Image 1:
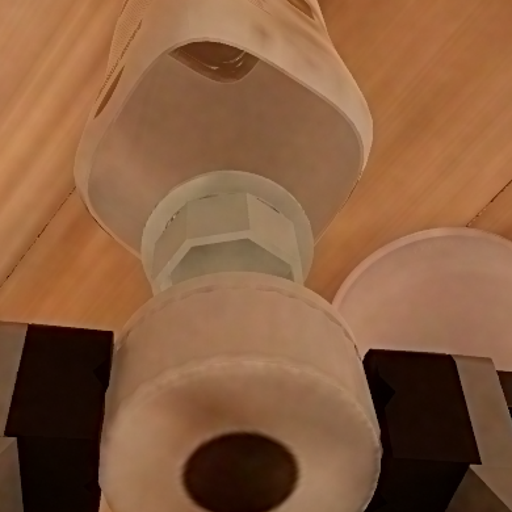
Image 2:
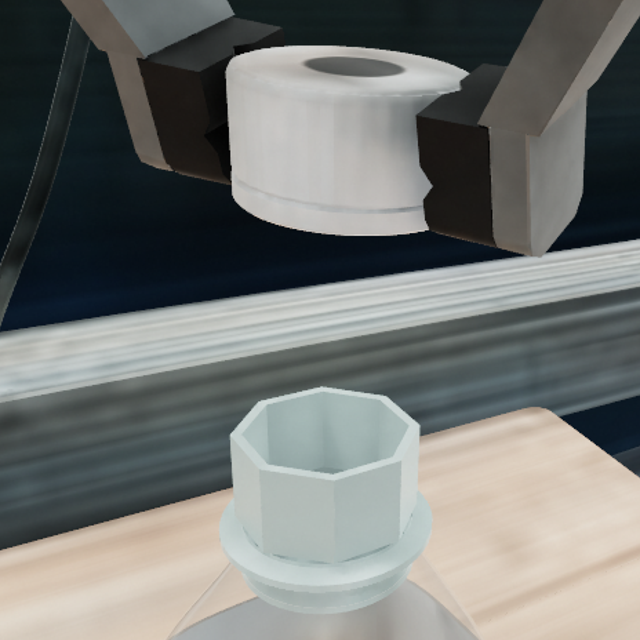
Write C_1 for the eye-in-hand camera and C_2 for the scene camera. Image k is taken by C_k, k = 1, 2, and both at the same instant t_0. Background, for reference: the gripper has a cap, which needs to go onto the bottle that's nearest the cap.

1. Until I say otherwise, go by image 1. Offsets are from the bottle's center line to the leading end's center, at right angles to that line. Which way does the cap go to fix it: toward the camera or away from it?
Away from the camera, 9.0 mm.

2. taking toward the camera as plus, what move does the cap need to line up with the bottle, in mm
-9.0 mm
